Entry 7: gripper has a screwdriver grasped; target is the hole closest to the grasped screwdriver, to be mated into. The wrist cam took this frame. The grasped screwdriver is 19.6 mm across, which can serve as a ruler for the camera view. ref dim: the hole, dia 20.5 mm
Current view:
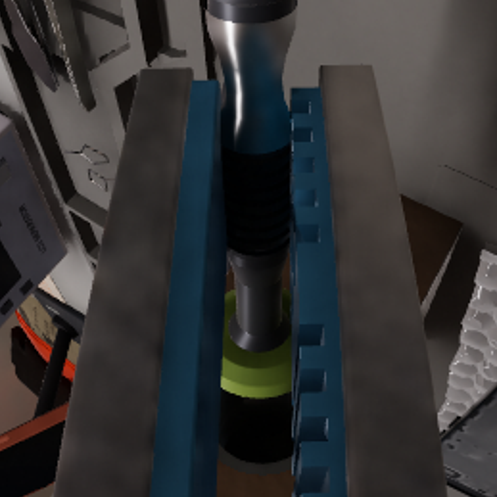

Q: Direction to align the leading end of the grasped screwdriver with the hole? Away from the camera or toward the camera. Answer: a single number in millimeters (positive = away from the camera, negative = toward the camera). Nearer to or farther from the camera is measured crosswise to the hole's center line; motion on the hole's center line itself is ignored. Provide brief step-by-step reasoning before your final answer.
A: Leading end at [260, 347], hole at [262, 411]
Gap along the axis ≈ 23.0 mm
Pushed straight in, it lands at [262, 393]
Its miss has a component of 17.5 px away from the camera
Scale that way ≈ 4.94 px/mm
Offset = 17.5 / 4.94 = 3.5 mm
Final answer: -3.5
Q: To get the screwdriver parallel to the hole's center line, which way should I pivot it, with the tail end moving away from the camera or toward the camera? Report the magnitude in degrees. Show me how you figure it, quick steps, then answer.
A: If it were straight, the screwdriver would be seen about 23° from end-on
It's seen about 34° from end-on
Its tail end leans 34 - 23 = 11° away from the camera, so its leading end points toward the camera
Final answer: Toward, 11°
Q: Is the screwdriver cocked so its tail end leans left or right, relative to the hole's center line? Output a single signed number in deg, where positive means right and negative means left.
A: 1
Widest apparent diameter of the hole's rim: 111 px
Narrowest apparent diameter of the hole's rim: 102 px
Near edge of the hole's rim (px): [265, 463]
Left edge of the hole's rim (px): [207, 414]
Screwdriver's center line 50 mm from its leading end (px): [253, 77]
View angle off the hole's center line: 17°
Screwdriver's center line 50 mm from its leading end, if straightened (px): [247, 140]
